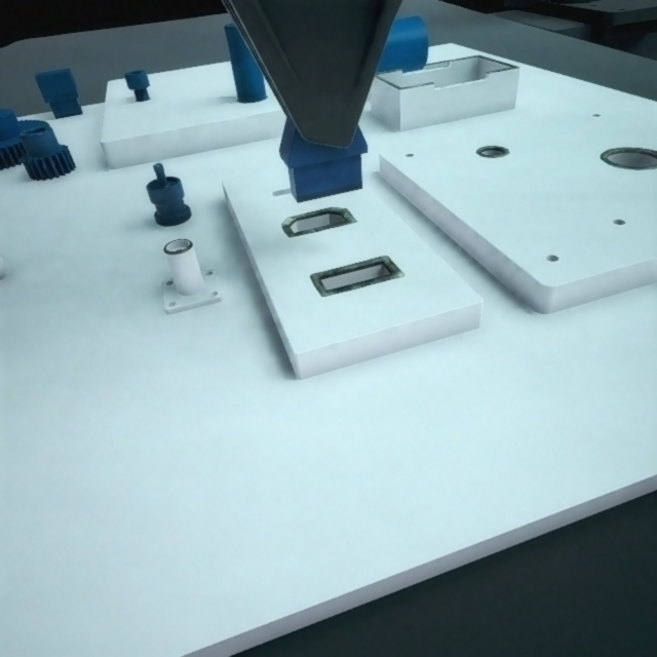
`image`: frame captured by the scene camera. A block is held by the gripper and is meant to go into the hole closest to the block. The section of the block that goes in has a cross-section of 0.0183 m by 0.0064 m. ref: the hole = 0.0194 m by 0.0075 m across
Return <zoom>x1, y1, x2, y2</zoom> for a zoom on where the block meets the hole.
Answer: <zoom>220, 110, 470, 360</zoom>
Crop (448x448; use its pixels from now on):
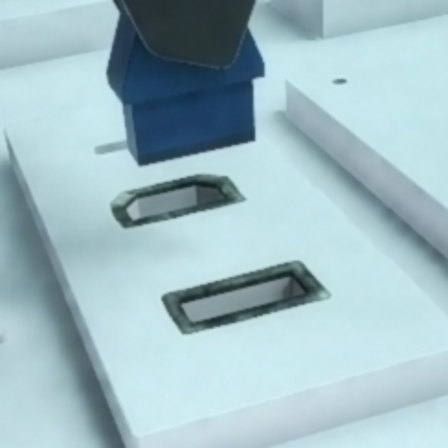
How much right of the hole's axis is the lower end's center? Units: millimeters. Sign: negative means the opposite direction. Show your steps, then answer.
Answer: Lower end at [191, 145], hole at [243, 295]
Gap along the axis ≈ 20.3 mm
Pushed straight in, it lands at [203, 262]
Its miss has a component of 37.0 px left
Scale that way ≈ 6.25 px/mm
Offset = 37.0 / 6.25 = 5.9 mm
=> -5.9
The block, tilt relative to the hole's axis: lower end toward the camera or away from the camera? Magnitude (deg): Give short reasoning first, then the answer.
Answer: If it were straight, the block would be seen about 67° from end-on
It's seen about 66° from end-on
Its top leans 67 - 66 = 1° toward the camera, so its lower end points away from the camera
=> 1 deg away
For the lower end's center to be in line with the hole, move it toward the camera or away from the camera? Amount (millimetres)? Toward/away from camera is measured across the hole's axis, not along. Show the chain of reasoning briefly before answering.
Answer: Lower end at [191, 145], hole at [243, 295]
Gap along the axis ≈ 20.3 mm
Pushed straight in, it lands at [203, 262]
Its miss has a component of 36.8 px away from the camera
Scale that way ≈ 3.28 px/mm
Offset = 36.8 / 3.28 = 11.2 mm
=> 11.2 mm toward
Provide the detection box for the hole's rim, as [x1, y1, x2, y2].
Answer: [176, 269, 310, 323]
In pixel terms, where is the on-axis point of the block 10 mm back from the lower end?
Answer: [185, 80]
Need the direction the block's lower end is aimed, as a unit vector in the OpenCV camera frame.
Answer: [0.08, 0.77, 0.63]
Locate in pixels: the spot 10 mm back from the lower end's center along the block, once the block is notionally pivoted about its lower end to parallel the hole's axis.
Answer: [185, 79]
